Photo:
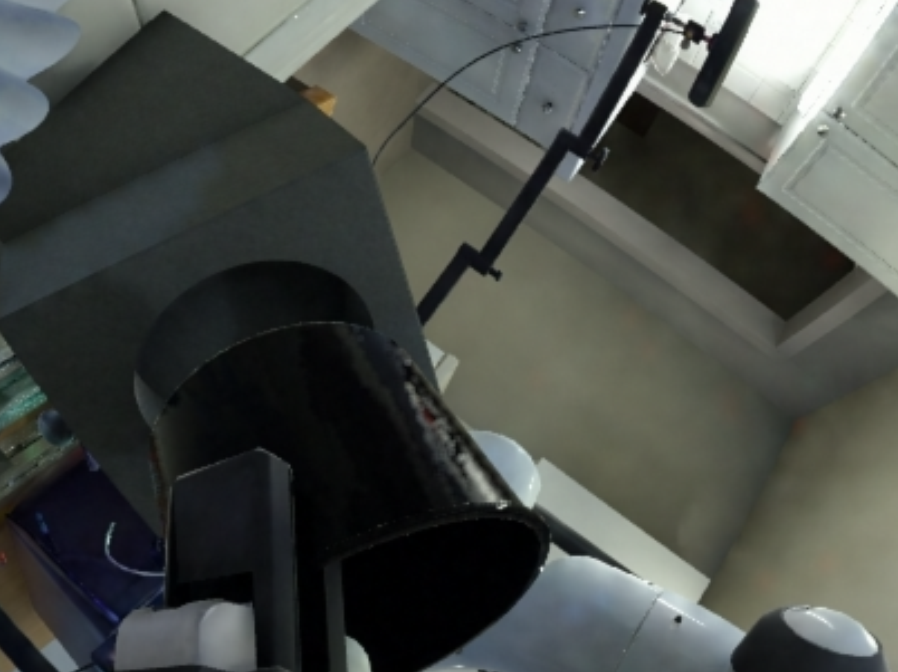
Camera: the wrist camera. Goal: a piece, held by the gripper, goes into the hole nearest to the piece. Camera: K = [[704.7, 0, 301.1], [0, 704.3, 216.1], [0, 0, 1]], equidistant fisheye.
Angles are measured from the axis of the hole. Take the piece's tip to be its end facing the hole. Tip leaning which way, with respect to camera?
Toward the camera.
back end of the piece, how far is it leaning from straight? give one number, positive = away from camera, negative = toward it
+5°
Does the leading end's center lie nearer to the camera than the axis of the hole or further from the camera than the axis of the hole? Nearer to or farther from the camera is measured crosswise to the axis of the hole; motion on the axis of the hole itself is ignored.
Nearer
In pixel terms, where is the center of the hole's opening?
(259, 371)
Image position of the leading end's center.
(286, 426)
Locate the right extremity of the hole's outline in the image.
(372, 320)
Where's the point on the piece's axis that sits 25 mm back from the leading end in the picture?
(320, 502)
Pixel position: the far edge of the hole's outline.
(295, 450)
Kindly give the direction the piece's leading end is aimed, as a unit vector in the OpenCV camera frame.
[-0.32, -0.48, 0.81]
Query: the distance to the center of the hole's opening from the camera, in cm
20.9 cm
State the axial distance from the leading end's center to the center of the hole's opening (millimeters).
33.7 mm
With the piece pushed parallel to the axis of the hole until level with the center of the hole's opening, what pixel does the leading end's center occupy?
(252, 351)
